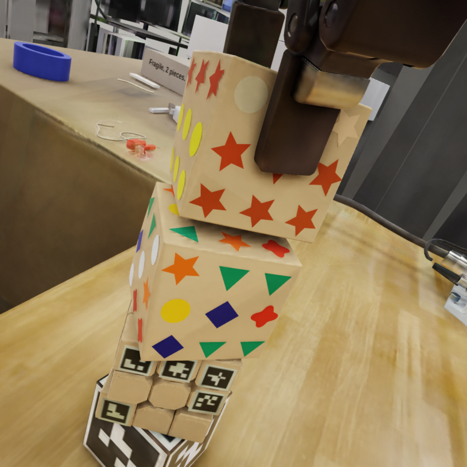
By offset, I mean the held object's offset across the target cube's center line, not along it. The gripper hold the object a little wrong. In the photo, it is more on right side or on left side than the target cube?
Right side

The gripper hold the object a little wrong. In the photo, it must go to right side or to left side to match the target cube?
Left side

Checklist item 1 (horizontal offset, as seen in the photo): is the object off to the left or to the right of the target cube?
Right

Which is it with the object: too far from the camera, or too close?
Too far from the camera, 5 mm.

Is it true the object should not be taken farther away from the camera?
Yes

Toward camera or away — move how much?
5 mm toward the camera.

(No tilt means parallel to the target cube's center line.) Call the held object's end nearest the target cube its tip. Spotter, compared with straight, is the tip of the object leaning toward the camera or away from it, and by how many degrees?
Toward the camera, 4°

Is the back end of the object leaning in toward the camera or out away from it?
away
